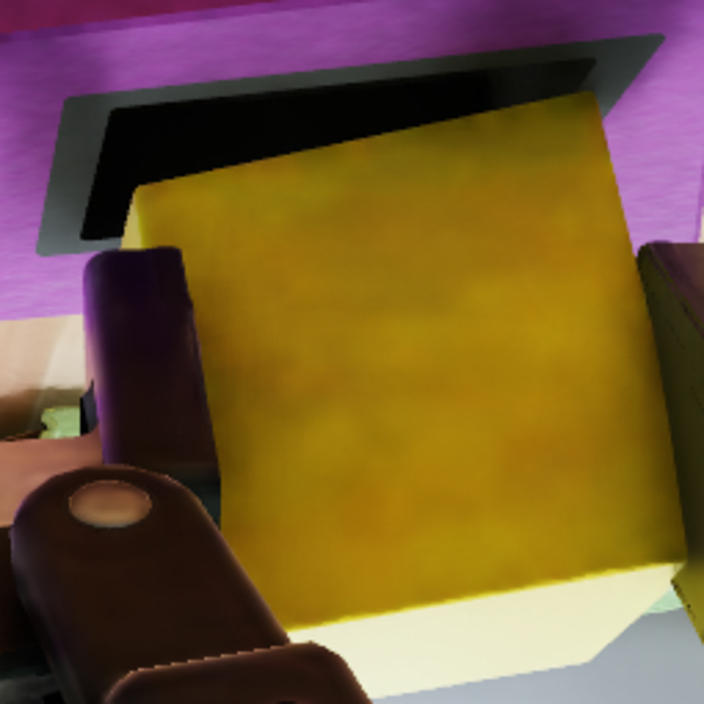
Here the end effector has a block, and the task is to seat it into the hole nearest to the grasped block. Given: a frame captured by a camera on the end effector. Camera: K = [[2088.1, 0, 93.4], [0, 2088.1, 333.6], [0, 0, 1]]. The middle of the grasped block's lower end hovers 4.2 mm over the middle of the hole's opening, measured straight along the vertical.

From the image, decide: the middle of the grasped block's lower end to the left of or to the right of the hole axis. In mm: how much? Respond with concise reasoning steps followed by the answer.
Leading end at [327, 217], hole at [314, 158]
Gap along the axis ≈ 4.2 mm
Pushed straight in, it lands at [325, 174]
Its miss has a component of 10.3 px right
Scale that way ≈ 11.23 px/mm
Offset = 10.3 / 11.23 = 0.9 mm
Answer: Right, 0.9 mm

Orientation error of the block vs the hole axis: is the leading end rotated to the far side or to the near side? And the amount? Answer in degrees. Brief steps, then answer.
If it were straight, the block would be seen about 68° from end-on
It's seen about 64° from end-on
Its rear end leans 68 - 64 = 4° to the near side, so its leading end points to the far side
Answer: Far side, 4 degrees

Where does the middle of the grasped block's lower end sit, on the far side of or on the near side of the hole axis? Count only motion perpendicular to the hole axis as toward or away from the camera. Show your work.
Leading end at [327, 217], hole at [314, 158]
Gap along the axis ≈ 4.2 mm
Pushed straight in, it lands at [325, 174]
Its miss has a component of 16.3 px to the far side
Scale that way ≈ 4.47 px/mm
Offset = 16.3 / 4.47 = 3.6 mm
Answer: Far side

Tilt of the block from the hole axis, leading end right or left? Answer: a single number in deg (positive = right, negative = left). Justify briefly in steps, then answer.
Leading end at [327, 217]
30 mm back along its center line: [385, 533]
If it were straight, that would be at [343, 544]
The difference has a component of 42.1 px right
At about 11.93 px/mm, that's 42.1 / 11.93 = 3.5 mm
Its rear end leans asin(3.5 / 30) = 7° that way, so its leading end points left
Answer: -7

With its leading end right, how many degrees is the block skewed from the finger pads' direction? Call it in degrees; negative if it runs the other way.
-5

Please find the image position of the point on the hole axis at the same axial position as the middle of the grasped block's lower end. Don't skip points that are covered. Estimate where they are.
[316, 202]
